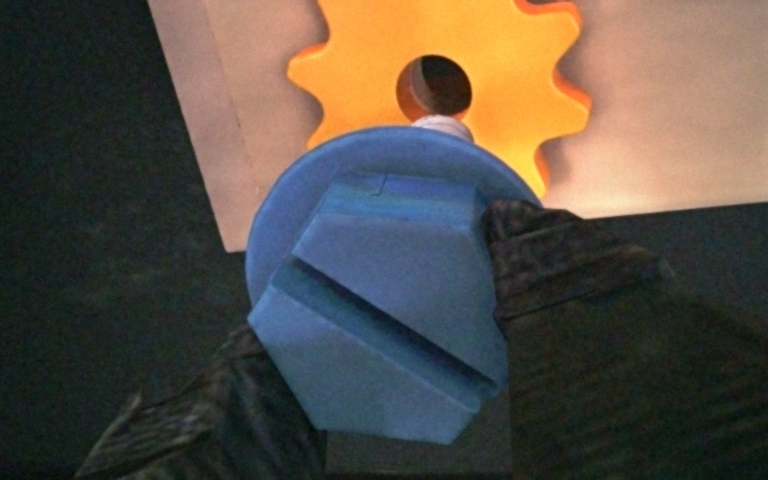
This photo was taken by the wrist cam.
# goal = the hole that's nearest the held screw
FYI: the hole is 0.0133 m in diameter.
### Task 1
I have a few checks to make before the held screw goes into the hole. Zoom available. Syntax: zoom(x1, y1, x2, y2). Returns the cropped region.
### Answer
zoom(260, 0, 550, 290)
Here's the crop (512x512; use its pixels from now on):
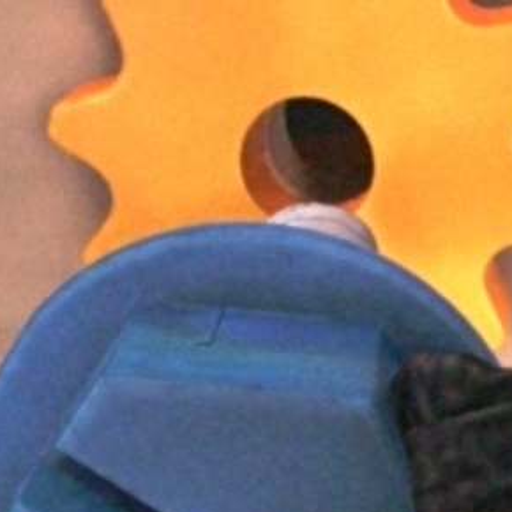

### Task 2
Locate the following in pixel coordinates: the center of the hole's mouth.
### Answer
(306, 165)

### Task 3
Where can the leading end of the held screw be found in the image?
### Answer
(308, 263)

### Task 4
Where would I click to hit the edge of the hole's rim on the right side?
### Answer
(374, 170)

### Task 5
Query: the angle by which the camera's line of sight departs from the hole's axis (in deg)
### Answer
19

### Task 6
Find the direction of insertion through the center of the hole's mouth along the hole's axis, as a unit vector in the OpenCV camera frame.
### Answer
[0.25, -0.42, 0.87]

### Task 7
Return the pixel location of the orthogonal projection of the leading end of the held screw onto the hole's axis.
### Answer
(267, 218)

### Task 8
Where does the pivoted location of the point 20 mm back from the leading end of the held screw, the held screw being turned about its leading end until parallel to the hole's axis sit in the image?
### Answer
(257, 348)

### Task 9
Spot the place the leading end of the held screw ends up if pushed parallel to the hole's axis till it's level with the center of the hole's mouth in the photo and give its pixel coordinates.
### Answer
(343, 205)

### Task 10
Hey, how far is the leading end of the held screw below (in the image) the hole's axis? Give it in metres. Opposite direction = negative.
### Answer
0.0038

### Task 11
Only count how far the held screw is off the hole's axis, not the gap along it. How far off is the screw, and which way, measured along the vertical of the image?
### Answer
3.8 mm toward the bottom

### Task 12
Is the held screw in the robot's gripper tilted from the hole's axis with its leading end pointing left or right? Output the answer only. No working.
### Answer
Left

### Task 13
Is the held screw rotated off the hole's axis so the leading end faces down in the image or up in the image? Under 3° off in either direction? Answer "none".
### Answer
none

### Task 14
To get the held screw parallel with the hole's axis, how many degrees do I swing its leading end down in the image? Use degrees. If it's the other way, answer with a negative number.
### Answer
-2
